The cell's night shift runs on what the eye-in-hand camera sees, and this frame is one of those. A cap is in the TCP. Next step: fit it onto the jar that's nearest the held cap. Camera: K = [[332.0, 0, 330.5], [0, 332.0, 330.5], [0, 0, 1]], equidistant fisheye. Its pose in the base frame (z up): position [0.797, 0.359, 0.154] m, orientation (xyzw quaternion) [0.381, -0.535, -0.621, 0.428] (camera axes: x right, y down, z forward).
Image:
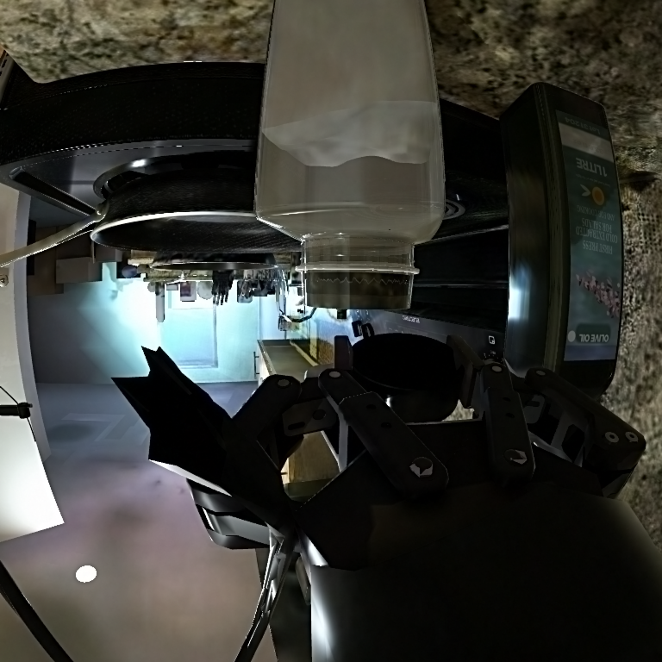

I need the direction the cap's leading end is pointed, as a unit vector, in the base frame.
[0.27, -0.08, -0.96]
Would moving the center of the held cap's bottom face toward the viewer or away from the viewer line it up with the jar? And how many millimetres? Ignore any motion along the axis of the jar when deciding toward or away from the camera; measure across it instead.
Hard to tell from this view: somewhere between 14.0 mm toward and 5.0 mm away. I'd look again from closer, or from another side.
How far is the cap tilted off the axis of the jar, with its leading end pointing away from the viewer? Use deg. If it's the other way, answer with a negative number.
-16
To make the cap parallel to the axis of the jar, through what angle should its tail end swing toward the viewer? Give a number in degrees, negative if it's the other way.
+16
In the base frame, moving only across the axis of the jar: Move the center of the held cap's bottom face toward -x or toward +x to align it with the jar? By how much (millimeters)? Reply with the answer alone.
+x, 2.8 mm
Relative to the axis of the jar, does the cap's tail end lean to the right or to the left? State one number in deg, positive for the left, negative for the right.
+2
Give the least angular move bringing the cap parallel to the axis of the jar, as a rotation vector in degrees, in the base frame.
[5, 15, 0]
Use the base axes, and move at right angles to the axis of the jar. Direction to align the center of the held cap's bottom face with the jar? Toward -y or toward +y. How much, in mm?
+y, 23.4 mm
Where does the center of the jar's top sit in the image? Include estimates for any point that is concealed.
[356, 305]
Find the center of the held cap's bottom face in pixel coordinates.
[406, 357]
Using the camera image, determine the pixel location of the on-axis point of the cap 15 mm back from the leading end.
[403, 385]
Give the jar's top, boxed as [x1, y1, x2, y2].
[302, 302, 410, 309]
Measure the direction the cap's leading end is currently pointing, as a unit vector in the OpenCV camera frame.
[0.00, -0.91, -0.41]
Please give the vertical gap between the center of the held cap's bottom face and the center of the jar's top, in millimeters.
22.5 mm
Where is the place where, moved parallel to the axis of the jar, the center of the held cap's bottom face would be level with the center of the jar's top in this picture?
[408, 307]
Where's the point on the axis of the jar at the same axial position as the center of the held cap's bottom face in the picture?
[355, 354]
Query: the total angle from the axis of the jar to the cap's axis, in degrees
16 degrees
